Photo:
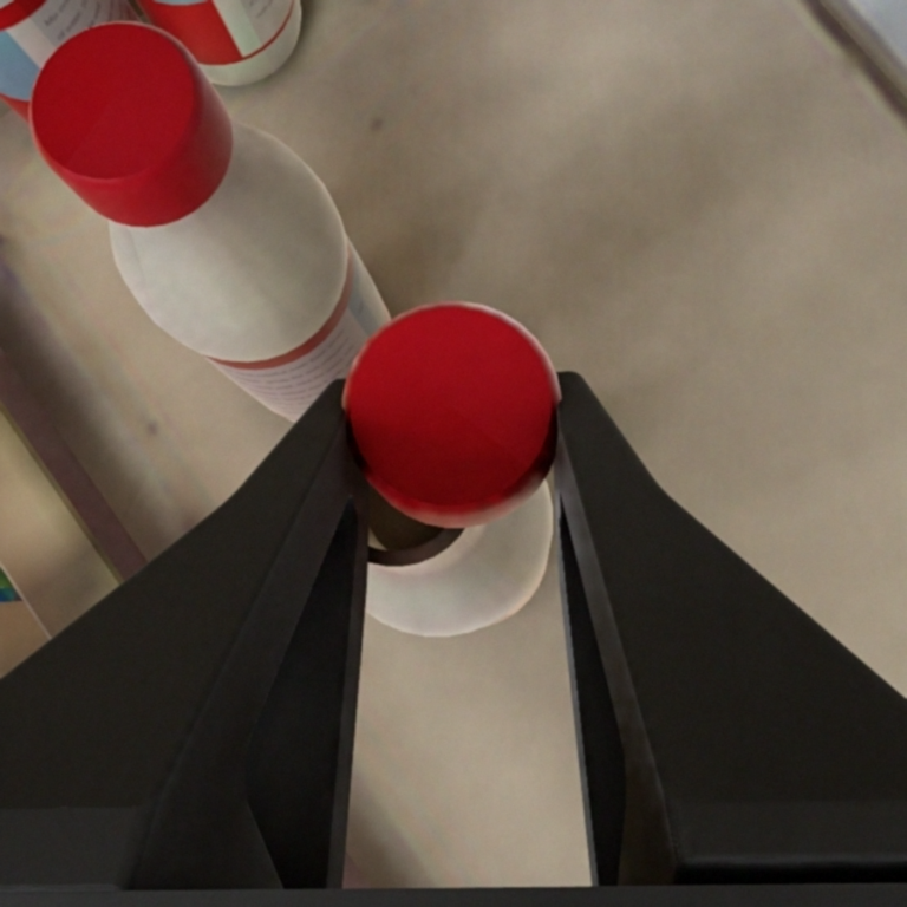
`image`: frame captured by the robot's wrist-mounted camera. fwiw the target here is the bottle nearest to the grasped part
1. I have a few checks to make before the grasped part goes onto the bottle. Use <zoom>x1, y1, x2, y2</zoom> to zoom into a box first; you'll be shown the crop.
<zoom>230, 170, 700, 640</zoom>
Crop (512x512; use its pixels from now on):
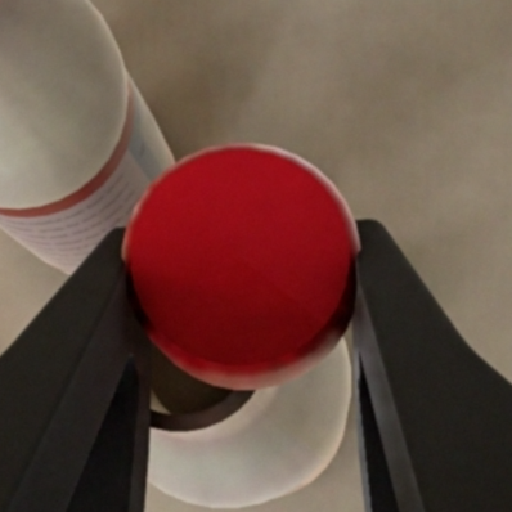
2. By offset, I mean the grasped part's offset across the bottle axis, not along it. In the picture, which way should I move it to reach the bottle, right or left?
left
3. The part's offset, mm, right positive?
8.1 mm
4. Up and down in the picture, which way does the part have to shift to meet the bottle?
Down
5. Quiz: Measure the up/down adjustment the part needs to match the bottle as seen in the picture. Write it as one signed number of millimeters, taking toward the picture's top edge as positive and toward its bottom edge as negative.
-6.5 mm
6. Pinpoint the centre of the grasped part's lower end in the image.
(247, 279)
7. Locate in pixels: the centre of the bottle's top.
(180, 340)
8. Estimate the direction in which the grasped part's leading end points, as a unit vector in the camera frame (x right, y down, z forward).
[0.06, 0.14, 0.99]
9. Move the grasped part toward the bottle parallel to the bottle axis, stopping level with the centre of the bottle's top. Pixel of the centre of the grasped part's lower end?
(249, 284)
